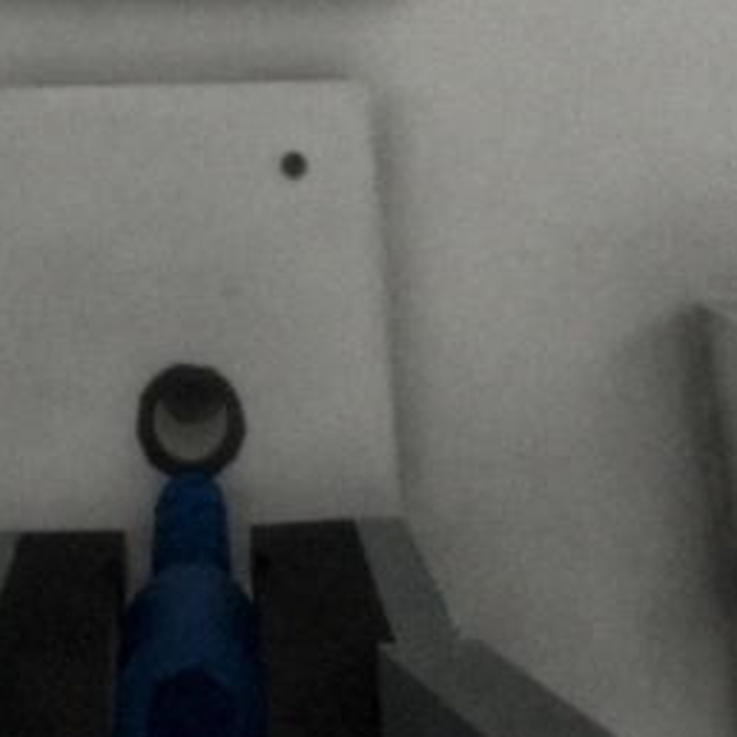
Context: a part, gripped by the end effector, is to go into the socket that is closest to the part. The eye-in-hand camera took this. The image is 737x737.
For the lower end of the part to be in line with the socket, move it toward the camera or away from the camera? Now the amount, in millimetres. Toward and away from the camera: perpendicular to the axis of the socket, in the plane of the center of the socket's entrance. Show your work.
Leading end at (191, 509), socket at (190, 422)
Gap along the axis ≈ 1.1 mm
Pushed straight in, it lands at (191, 504)
Its miss has a component of 81.4 px away from the camera
Scale that way ≈ 9.63 px/mm
Offset = 81.4 / 9.63 = 8.5 mm
So: 8.5 mm toward

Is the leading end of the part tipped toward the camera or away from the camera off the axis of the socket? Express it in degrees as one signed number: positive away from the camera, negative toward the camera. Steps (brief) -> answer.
If it were straight, the part would be seen about 27° from end-on
It's seen about 27° from end-on
Its rear end leans 27 - 27 = 0°
So: 0

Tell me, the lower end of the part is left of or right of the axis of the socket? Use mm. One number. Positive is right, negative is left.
0.6
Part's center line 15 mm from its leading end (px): (190, 601)
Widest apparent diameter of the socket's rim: 83 px
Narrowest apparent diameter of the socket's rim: 73 px
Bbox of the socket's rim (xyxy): [153, 381, 227, 464]
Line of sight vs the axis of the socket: 22°
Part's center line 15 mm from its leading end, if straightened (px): (187, 599)
